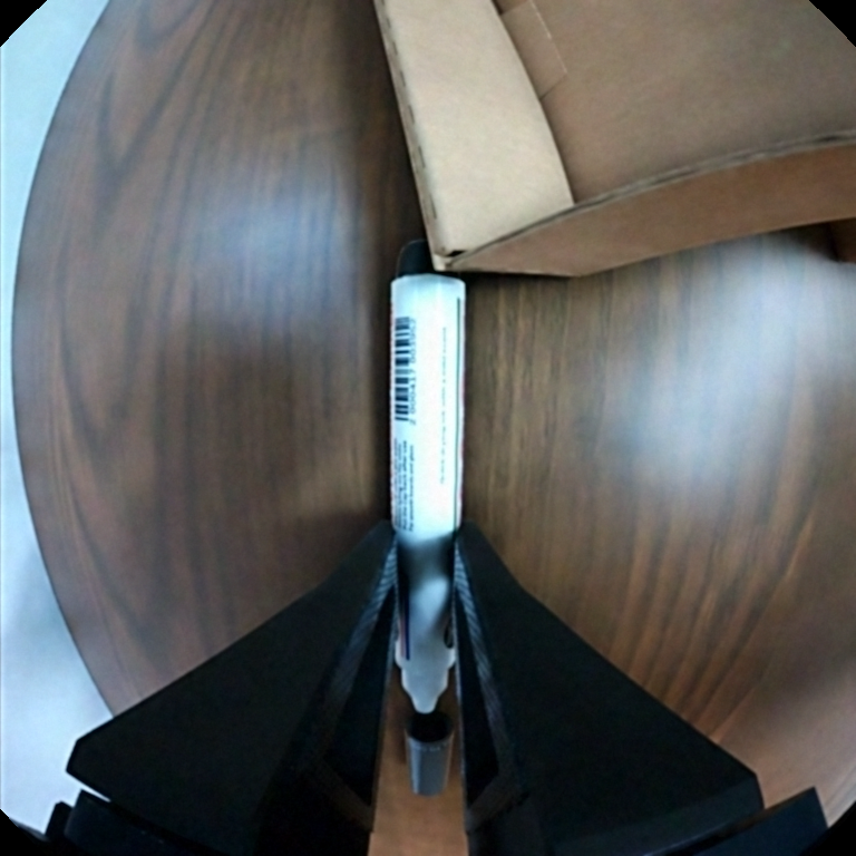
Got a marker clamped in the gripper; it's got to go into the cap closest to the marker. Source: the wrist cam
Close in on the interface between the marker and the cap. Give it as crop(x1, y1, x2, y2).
crop(360, 650, 480, 770)
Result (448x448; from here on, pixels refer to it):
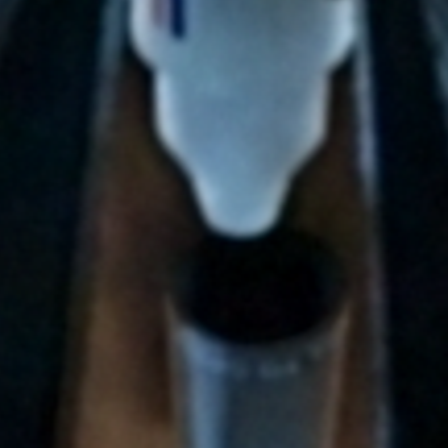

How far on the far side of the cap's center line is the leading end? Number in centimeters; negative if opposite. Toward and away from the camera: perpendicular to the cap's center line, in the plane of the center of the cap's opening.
0.0

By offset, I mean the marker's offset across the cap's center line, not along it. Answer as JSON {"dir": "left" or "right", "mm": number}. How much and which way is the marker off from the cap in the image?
{"dir": "left", "mm": 2}

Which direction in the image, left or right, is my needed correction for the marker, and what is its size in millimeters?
Right, 2 mm
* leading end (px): (240, 259)
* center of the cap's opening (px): (258, 282)
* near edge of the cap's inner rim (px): (257, 340)
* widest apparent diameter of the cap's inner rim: 159 px
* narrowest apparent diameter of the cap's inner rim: 112 px
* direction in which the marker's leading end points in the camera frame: [-0.01, 0.99, 0.13]
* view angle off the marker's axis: 40°
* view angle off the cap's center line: 39°

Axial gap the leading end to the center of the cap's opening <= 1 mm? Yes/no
no
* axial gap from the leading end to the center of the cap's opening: 0.4 cm
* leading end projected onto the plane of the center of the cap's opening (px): (240, 286)
